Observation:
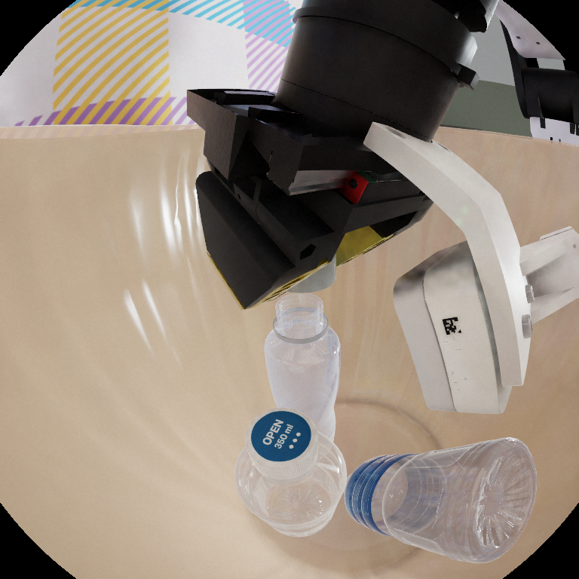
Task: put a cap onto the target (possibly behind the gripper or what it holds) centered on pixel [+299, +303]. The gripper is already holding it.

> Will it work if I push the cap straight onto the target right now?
No. Shift the cap 3.6 mm to the left and 4.0 mm further from the camera. Then slide it straight on.
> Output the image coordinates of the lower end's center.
[303, 277]
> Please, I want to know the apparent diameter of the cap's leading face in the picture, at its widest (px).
65 px
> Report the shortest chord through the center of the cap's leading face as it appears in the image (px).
28 px
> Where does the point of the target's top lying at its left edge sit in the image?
[274, 305]
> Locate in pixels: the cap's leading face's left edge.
[271, 279]
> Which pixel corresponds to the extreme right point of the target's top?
[323, 302]
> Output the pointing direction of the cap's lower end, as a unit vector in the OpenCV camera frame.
[0.07, 0.88, 0.48]
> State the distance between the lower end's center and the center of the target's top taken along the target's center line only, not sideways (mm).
19.2 mm
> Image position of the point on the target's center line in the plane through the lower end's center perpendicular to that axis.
[297, 274]
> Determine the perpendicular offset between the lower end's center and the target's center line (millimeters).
5.3 mm
